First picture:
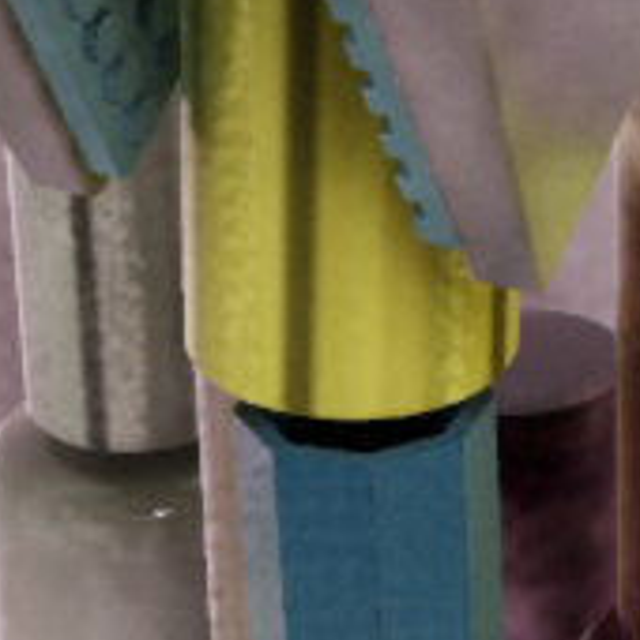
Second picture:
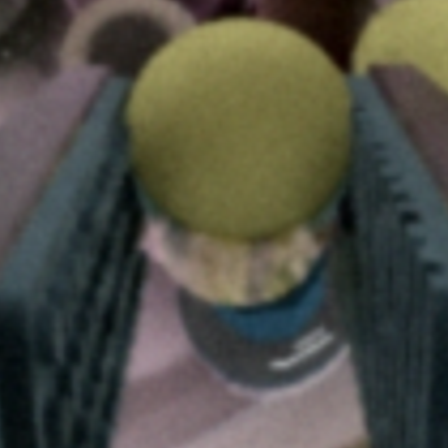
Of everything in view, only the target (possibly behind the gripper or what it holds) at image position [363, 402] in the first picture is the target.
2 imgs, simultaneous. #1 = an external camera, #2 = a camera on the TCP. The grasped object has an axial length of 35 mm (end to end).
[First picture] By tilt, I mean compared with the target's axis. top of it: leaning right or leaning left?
right

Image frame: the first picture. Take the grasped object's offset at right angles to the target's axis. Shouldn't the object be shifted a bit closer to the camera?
Yes

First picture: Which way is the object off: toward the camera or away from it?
Away from the camera, 4.1 mm.
